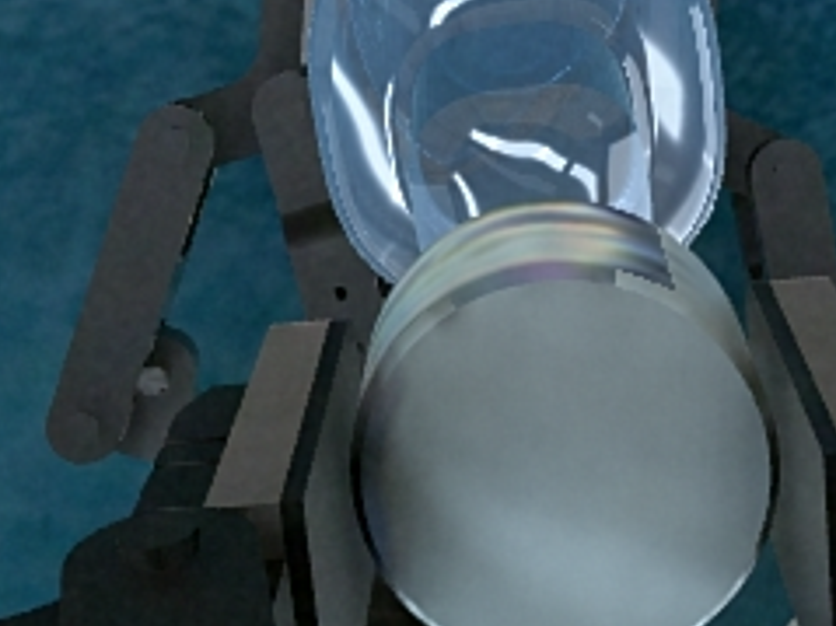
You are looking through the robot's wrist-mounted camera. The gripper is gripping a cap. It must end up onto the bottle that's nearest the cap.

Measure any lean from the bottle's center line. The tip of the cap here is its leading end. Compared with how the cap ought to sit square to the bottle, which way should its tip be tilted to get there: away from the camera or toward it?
Toward it
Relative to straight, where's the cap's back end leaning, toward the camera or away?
It's leaning toward the camera.
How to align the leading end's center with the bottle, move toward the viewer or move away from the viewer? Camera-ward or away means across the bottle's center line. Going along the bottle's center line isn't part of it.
toward
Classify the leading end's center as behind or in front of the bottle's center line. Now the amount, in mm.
behind, 1.7 mm
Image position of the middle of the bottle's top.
[531, 202]
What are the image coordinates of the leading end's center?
[558, 388]
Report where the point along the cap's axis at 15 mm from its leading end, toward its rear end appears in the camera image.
[566, 462]
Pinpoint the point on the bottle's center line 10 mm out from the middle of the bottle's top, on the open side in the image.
[536, 242]
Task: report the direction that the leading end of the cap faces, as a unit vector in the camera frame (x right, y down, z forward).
[-0.04, -0.22, 0.97]
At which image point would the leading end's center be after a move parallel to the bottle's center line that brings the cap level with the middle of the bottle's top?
[536, 217]
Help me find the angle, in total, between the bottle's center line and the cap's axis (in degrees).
7 degrees
